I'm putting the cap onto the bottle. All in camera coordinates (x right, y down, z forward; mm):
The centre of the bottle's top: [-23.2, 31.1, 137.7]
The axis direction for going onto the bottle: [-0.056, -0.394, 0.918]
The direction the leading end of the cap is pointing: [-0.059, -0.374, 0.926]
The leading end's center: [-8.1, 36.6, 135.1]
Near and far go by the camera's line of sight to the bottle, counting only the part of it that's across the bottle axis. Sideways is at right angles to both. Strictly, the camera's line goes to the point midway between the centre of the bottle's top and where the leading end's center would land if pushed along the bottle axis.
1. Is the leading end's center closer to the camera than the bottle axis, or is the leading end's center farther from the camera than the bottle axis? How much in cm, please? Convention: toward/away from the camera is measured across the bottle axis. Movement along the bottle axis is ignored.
Farther, 0.2 cm
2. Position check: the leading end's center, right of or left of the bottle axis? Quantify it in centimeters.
Right, 1.5 cm
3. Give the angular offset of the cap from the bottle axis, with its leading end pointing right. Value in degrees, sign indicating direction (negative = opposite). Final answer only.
0
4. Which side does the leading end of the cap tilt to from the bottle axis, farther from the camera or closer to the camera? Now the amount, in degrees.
Farther, 1 degree
